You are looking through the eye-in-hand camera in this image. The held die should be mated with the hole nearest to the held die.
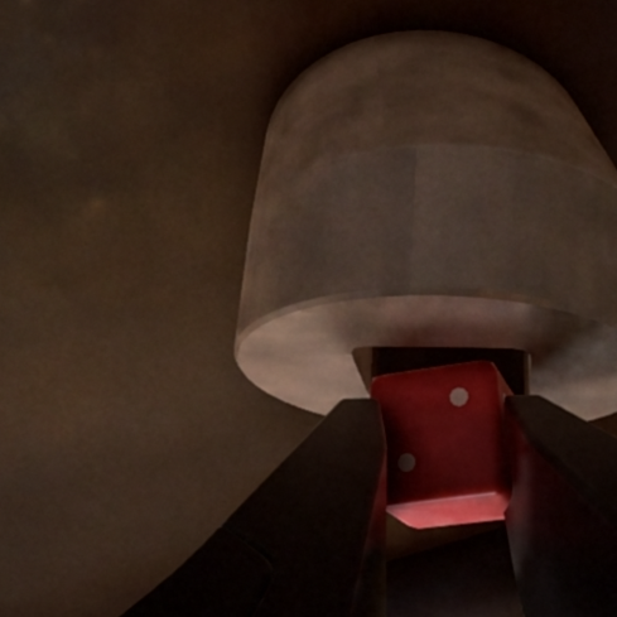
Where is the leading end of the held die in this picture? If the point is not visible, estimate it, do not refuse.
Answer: (444, 383)

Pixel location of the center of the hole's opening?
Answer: (444, 376)

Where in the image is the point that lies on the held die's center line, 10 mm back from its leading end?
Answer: (452, 473)

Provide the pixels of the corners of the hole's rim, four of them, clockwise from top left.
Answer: (347, 345), (531, 348), (529, 404), (371, 400)

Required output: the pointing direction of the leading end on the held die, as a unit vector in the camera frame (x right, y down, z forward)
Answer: [-0.04, -0.87, 0.48]

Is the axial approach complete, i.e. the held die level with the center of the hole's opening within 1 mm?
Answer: Yes

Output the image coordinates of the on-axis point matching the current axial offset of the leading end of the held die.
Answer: (444, 384)

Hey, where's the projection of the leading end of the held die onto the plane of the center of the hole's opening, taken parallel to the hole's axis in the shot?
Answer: (444, 375)

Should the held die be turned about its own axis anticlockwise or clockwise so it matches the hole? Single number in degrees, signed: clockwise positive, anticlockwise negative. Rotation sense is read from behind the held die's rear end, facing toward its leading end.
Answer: 10

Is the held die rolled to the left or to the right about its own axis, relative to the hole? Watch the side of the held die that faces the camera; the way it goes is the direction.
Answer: Left

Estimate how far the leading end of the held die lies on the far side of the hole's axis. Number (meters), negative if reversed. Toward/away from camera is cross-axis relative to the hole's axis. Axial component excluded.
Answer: -0.0004

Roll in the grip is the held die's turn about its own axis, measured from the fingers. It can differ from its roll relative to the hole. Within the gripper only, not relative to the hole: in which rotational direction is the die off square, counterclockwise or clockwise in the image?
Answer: Counterclockwise

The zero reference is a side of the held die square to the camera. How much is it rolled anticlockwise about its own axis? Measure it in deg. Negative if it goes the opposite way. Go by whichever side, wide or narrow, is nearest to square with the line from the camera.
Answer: 13

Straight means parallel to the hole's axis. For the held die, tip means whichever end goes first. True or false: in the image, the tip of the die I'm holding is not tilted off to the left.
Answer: False

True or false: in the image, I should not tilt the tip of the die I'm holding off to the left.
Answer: True

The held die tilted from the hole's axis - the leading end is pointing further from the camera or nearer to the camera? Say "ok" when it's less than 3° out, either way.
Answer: ok

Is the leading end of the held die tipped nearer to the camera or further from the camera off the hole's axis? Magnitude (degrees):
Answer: Further, 1°
